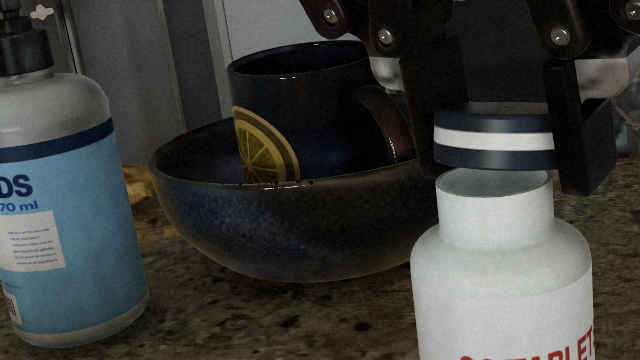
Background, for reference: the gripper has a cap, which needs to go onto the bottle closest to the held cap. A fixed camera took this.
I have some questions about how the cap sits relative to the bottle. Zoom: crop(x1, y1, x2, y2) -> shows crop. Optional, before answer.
crop(380, 20, 640, 280)
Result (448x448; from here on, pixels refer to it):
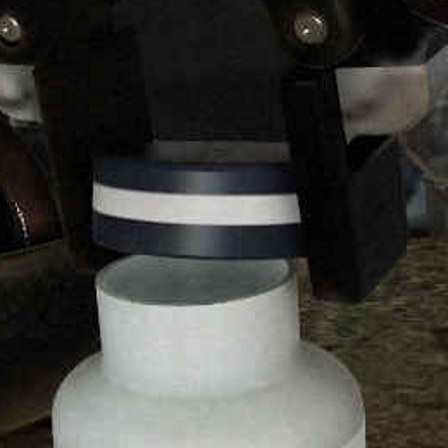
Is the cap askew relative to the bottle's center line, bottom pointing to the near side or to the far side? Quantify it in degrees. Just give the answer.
8.5° to the near side
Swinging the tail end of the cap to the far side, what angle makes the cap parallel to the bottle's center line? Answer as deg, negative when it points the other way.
-8.5
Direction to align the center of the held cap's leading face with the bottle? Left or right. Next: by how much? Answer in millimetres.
4 mm left
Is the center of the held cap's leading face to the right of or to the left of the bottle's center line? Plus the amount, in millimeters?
4 mm right
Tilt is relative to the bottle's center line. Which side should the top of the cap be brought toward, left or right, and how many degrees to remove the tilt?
Left, 5.2°
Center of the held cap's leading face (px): [216, 240]
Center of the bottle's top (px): [194, 272]
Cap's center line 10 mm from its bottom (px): [218, 178]
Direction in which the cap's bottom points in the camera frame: [0.01, 0.98, 0.18]
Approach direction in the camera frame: [0.13, 0.95, 0.30]
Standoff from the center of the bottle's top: 4 mm
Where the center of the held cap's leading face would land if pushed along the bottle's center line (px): [218, 265]
